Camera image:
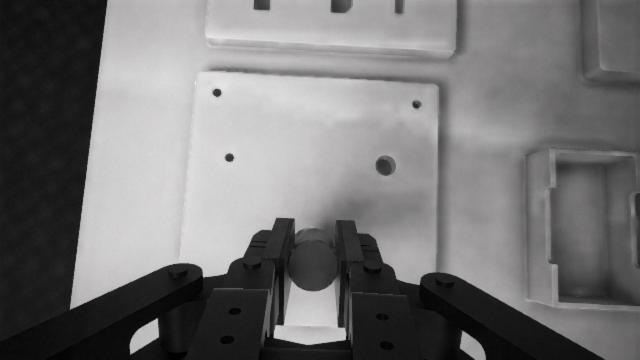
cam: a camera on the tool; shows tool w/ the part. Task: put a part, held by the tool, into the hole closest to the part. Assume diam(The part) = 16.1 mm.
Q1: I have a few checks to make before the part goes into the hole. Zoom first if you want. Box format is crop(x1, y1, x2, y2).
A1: crop(270, 200, 370, 300)
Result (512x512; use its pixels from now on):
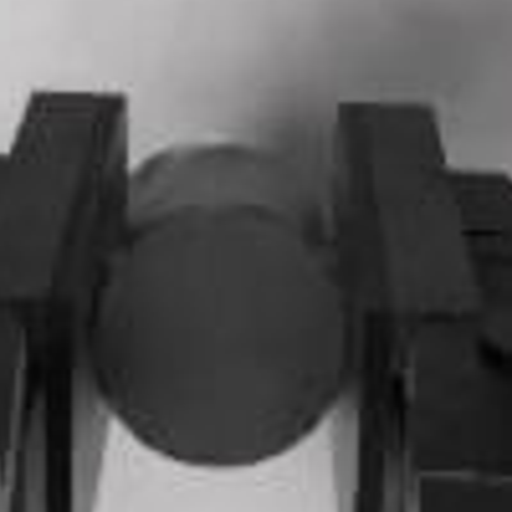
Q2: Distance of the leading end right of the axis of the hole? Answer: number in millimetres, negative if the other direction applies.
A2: +2.0
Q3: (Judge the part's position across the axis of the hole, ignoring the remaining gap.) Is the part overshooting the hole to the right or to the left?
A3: right
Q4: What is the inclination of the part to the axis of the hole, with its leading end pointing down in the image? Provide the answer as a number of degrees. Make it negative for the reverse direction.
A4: -4.8
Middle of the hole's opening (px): (203, 242)
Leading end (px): (228, 241)
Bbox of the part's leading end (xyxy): [131, 144, 325, 338]
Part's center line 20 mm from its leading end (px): (225, 272)
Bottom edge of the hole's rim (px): (203, 346)
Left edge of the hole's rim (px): (101, 242)
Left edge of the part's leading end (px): (131, 241)
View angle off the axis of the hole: 1.8°
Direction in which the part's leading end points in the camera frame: [0.00, 0.04, 1.00]
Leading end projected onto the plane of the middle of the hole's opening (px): (227, 240)
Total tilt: 5.0°
